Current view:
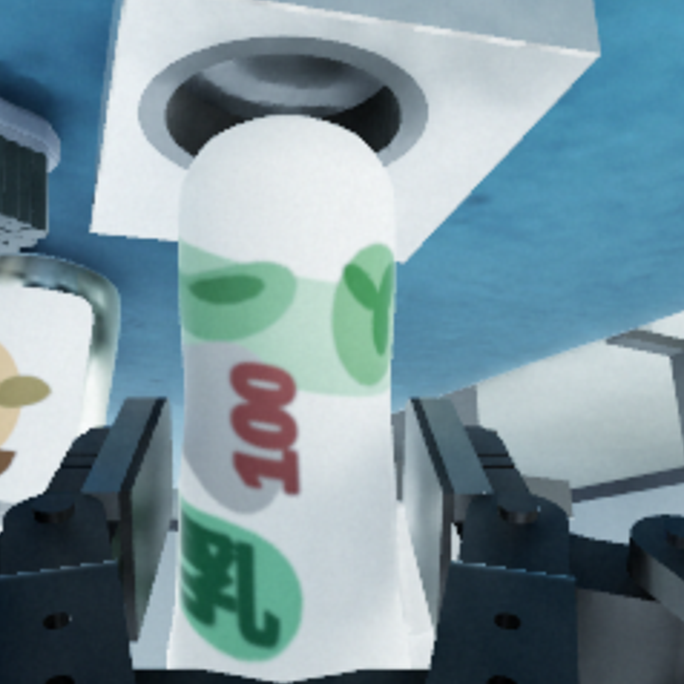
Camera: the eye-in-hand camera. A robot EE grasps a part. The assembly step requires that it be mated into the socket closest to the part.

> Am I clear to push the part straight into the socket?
Not yet. Tilt the part's rear end 7.2° closer to the camera, pivoting on its leading end. Then guide it straight in.
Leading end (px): [286, 136]
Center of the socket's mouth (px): [283, 123]
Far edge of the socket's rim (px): [283, 178]
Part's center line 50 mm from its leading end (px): [287, 430]
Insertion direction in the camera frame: [-0.01, -0.93, 0.37]
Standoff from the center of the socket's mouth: 2.4 mm
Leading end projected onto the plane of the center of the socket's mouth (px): [286, 124]
